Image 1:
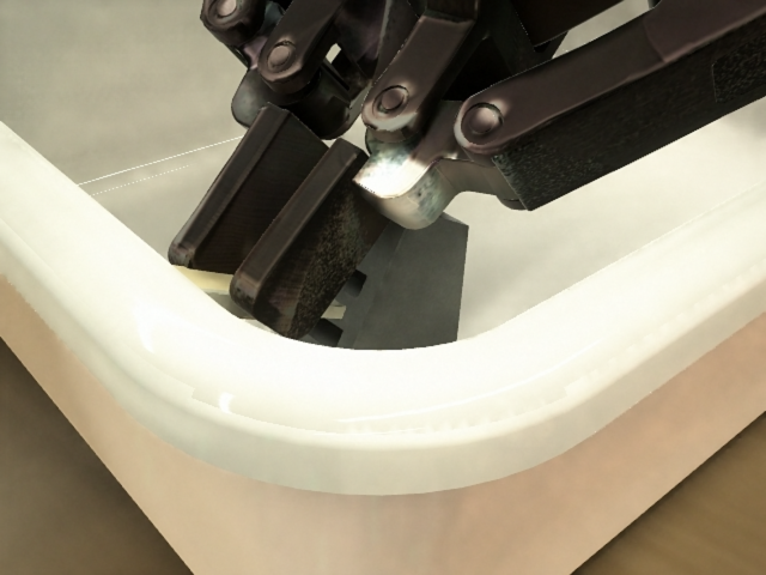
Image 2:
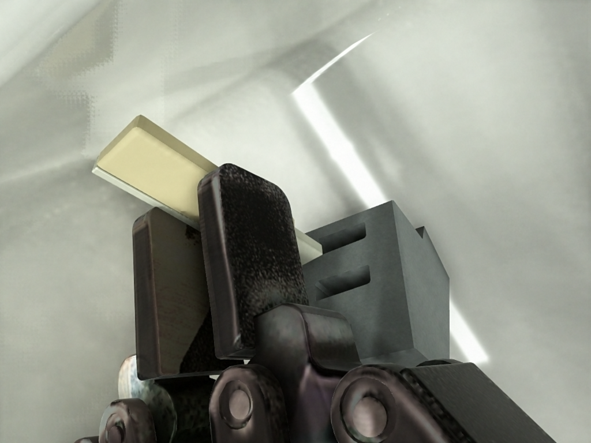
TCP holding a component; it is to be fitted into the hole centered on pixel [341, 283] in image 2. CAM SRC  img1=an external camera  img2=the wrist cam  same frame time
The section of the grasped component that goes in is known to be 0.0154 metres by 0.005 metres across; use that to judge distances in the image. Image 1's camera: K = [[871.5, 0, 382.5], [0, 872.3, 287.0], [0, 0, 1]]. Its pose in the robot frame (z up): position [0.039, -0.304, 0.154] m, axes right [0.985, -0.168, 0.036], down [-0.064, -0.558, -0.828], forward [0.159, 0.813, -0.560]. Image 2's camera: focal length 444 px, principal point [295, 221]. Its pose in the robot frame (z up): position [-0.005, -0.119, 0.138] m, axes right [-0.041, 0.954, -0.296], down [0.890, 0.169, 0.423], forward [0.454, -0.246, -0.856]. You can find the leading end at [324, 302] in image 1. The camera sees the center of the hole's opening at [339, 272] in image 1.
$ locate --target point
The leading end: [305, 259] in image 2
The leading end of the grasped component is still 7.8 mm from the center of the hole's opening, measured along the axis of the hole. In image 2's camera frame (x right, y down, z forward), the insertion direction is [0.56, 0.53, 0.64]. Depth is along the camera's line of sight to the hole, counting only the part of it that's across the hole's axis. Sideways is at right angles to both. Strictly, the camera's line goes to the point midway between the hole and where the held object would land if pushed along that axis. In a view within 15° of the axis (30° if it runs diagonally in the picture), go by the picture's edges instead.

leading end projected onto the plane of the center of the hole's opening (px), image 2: [320, 272]
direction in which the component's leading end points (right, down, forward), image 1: [0.52, 0.07, 0.85]
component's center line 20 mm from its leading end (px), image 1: [269, 296]
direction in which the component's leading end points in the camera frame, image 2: [0.67, 0.45, 0.59]
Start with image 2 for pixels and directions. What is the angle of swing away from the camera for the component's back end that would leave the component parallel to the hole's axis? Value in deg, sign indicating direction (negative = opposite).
-4
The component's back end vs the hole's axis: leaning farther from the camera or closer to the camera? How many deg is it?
4° farther
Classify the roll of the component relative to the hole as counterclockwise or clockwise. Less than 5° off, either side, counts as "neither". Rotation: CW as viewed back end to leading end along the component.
neither
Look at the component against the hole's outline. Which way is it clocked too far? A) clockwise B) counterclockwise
B
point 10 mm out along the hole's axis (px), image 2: [321, 265]
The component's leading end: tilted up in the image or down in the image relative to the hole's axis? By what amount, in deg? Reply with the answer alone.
7° up
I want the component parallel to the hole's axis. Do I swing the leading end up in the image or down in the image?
down
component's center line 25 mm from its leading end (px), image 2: [234, 216]
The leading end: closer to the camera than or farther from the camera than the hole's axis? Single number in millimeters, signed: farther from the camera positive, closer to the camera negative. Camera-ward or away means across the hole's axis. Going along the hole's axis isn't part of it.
8
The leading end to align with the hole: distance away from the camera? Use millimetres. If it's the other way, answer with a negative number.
-8
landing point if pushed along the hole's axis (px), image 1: [347, 305]
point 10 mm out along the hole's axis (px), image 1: [309, 267]
